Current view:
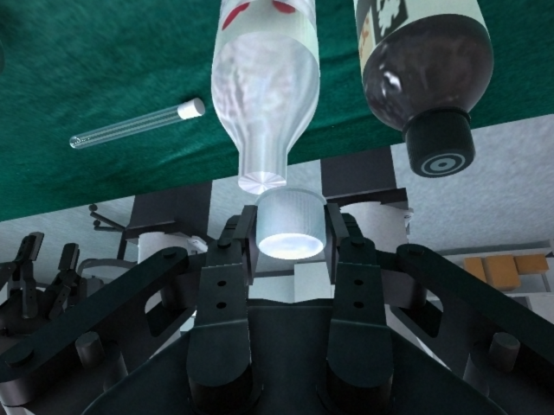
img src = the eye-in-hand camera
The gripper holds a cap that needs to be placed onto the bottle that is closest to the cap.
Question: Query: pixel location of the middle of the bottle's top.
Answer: (262, 184)
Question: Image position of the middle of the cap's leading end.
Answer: (290, 205)
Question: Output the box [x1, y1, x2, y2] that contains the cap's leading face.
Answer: [254, 185, 326, 222]
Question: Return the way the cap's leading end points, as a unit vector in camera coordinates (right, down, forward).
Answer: [0.02, -0.86, 0.51]
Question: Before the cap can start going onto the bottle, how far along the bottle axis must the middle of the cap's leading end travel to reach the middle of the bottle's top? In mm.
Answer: 17.5 mm
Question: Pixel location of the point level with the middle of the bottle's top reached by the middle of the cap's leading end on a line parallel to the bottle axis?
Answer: (290, 173)
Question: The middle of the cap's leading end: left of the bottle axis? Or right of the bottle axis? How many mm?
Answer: Right, 14.6 mm
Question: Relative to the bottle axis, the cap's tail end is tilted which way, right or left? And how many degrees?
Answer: 0°
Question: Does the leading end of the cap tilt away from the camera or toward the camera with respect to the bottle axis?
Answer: Away
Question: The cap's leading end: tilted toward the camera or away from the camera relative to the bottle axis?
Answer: Away
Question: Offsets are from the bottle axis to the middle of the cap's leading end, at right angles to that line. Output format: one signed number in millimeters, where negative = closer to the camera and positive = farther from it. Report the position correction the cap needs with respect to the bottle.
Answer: 11.7
